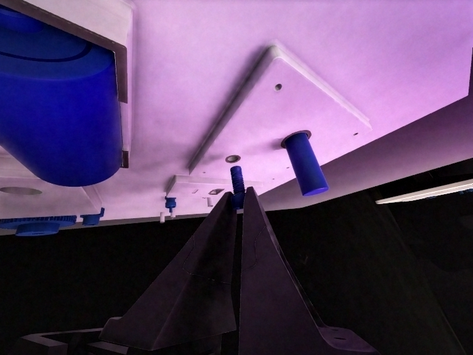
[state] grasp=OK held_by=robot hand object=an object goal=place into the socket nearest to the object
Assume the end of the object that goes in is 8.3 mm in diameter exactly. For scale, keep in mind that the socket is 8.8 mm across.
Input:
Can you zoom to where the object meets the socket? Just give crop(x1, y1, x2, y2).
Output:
crop(170, 120, 270, 220)
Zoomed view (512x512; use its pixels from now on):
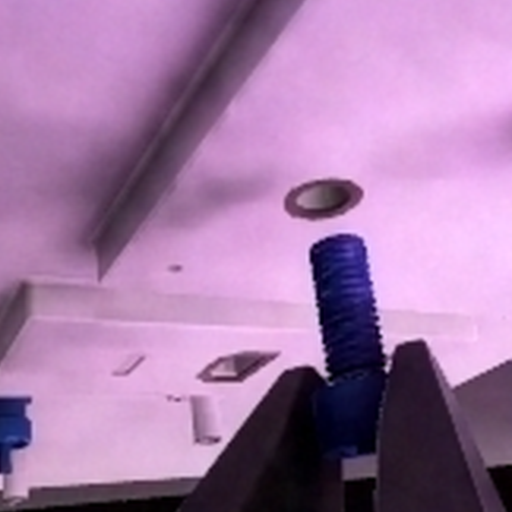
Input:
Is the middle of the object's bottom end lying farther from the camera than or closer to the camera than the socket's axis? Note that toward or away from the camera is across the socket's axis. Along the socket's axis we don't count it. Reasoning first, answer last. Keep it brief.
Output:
Leading end at (337, 246), socket at (323, 200)
Gap along the axis ≈ 12.7 mm
Pushed straight in, it lands at (322, 168)
Its miss has a component of 31.1 px closer to the camera
Scale that way ≈ 3.31 px/mm
Offset = 31.1 / 3.31 = 9.4 mm
Answer: closer
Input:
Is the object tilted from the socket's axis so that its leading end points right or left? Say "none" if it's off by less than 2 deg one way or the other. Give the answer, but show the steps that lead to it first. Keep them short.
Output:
Leading end at (337, 246)
20 mm back along its center line: (360, 385)
If it were straight, that would be at (362, 384)
The difference has a component of 2.2 px left
At about 7.69 px/mm, that's 2.2 / 7.69 = 0.3 mm
Its back end leans asin(0.3 / 20) = 1° that way, so its leading end points right
Answer: none
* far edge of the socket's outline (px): (325, 213)
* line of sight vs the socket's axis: 61 deg
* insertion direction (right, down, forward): [-0.17, -0.92, 0.37]
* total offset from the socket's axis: 9.4 mm
